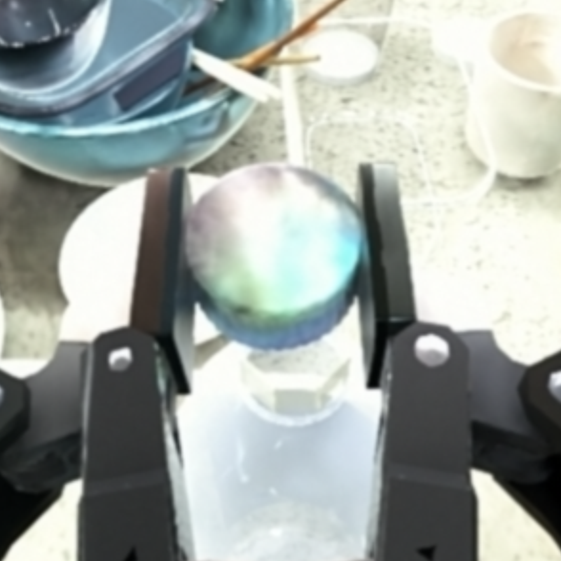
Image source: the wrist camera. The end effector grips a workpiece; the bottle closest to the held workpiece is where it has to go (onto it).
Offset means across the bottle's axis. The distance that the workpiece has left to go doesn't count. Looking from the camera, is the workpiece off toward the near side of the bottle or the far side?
Near side
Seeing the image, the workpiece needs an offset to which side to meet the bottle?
The right
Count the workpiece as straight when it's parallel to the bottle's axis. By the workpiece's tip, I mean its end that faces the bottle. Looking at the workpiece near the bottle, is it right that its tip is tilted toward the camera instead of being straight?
No
